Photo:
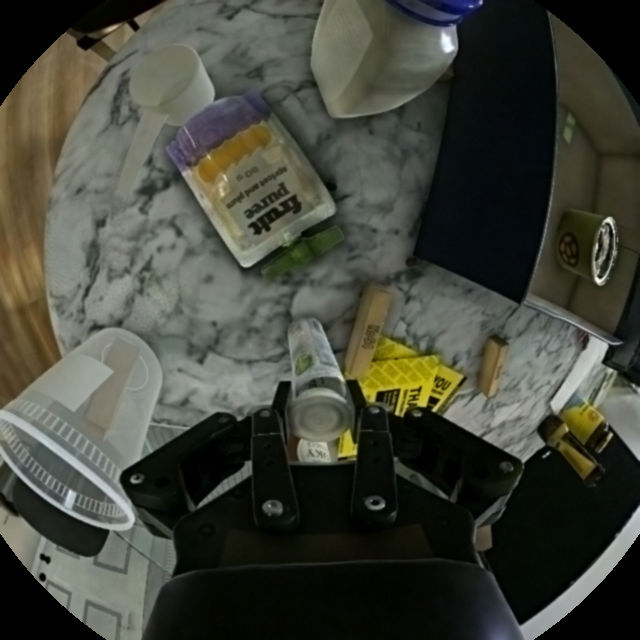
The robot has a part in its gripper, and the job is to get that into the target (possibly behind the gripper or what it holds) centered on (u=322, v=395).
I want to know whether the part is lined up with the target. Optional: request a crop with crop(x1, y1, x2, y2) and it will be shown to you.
crop(250, 360, 370, 480)
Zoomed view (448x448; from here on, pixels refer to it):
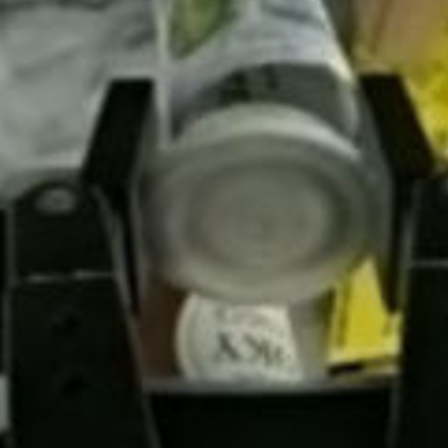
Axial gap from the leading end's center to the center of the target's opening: 8.5 mm
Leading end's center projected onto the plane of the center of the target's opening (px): (248, 139)
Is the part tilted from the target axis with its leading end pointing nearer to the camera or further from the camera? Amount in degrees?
Further, 4.0 degrees
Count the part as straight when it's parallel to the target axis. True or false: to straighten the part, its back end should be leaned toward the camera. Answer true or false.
false
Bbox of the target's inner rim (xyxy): [179, 61, 358, 197]
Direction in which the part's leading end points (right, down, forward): [-0.03, -0.38, 0.93]
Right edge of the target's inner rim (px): (358, 110)
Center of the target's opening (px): (270, 133)
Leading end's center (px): (257, 176)
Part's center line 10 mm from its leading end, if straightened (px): (269, 224)
